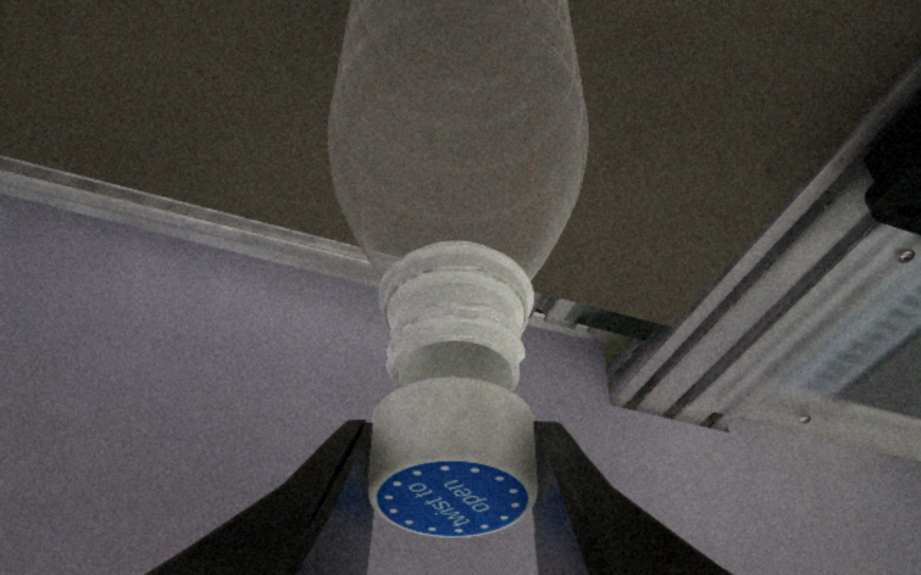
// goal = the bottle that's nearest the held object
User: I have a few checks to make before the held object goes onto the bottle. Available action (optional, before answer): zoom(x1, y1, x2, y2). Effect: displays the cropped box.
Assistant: zoom(310, 285, 600, 575)
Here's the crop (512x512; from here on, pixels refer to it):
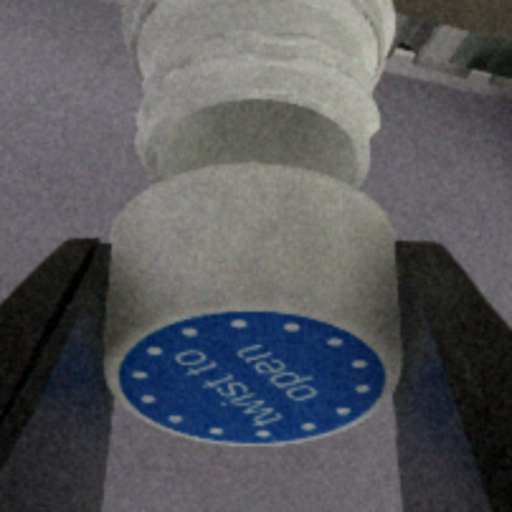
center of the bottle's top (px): (256, 163)
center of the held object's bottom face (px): (253, 248)
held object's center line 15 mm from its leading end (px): (252, 377)
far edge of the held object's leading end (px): (252, 324)
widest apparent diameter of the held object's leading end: 287 px
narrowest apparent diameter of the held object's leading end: 161 px
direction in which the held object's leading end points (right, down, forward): [0.00, -0.73, 0.69]
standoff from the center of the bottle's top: 10 mm
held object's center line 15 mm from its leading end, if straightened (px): (250, 378)
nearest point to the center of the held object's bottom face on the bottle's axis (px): (255, 238)

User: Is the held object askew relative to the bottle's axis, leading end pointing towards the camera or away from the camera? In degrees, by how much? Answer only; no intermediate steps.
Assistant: away, 1°

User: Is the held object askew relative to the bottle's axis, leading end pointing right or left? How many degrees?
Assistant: 0°

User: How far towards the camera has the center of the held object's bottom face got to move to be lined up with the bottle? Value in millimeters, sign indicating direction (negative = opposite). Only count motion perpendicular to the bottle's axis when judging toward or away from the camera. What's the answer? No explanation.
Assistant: 2

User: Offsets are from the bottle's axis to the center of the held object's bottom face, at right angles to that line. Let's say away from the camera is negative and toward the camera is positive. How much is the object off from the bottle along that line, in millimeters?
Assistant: -2 mm
